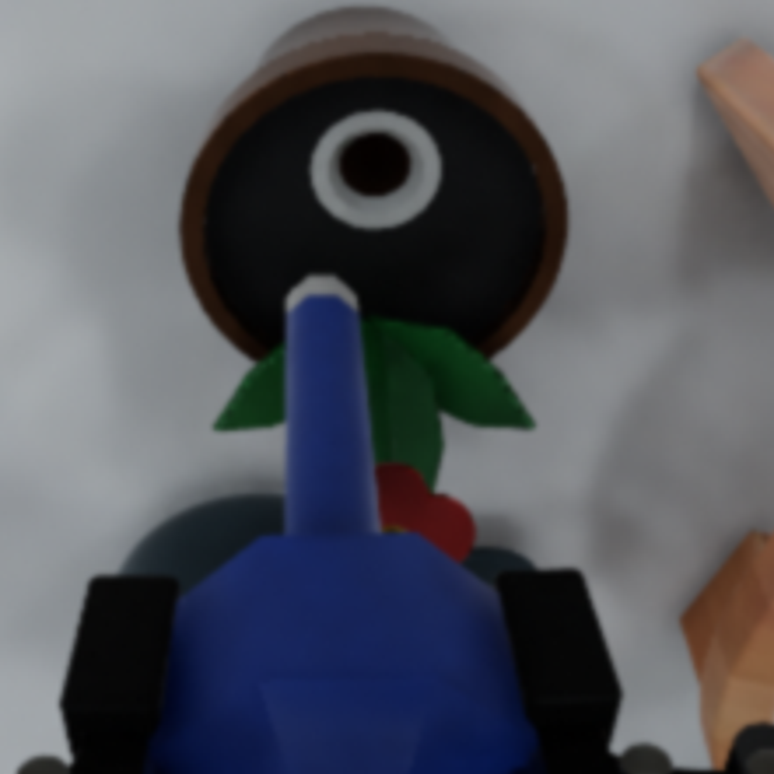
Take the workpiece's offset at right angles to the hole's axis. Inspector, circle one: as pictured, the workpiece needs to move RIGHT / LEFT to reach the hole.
Right

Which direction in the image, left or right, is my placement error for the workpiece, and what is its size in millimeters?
Left, 9.9 mm

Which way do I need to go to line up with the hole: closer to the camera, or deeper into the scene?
Closer to the camera.

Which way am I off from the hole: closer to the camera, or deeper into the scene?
Deeper into the scene.

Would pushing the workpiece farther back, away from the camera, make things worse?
Yes
